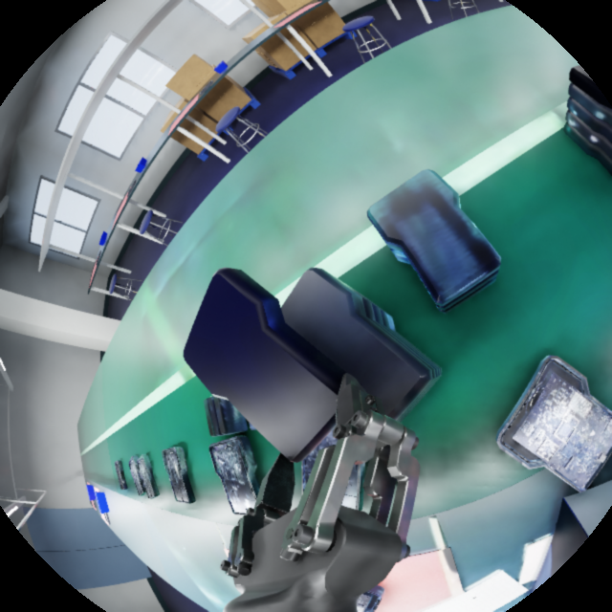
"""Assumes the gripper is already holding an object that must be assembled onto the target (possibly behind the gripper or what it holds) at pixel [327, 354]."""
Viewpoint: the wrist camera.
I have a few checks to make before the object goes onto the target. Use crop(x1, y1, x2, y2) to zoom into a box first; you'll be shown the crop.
crop(170, 220, 550, 600)
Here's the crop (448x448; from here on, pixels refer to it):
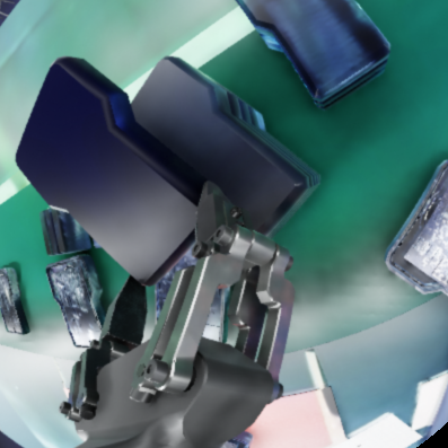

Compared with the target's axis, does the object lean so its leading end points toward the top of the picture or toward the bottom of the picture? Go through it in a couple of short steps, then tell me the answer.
Leading end at (111, 170)
20 mm back along its center line: (93, 177)
If it were straight, that would be at (89, 169)
The difference has a component of 7.7 px toward the bottom of the picture
At about 1.59 px/mm, that's 7.7 / 1.59 = 4.8 mm
Its back end leans asin(4.8 / 20) = 14° that way, so its leading end points toward the top of the picture
Answer: Up

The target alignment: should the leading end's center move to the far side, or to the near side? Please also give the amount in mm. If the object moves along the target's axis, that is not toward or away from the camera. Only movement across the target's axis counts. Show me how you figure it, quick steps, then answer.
Leading end at (111, 170), target at (185, 158)
Gap along the axis ≈ 26.1 mm
Pushed straight on, it lands at (136, 172)
Its miss has a component of 47.9 px to the far side
Scale that way ≈ 1.17 px/mm
Offset = 47.9 / 1.17 = 40.9 mm
Answer: 40.9 mm to the near side

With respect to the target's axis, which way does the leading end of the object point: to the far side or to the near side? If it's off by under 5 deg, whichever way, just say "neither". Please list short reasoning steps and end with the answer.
Leading end at (111, 170)
20 mm back along its center line: (93, 177)
If it were straight, that would be at (89, 169)
The difference has a component of 3.0 px to the near side
At about 1.07 px/mm, that's 3.0 / 1.07 = 2.8 mm
Its back end leans asin(2.8 / 20) = 8° that way, so its leading end points to the far side
Answer: Far side
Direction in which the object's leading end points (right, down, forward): [0.45, -0.02, 0.89]
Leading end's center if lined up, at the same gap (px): (163, 155)
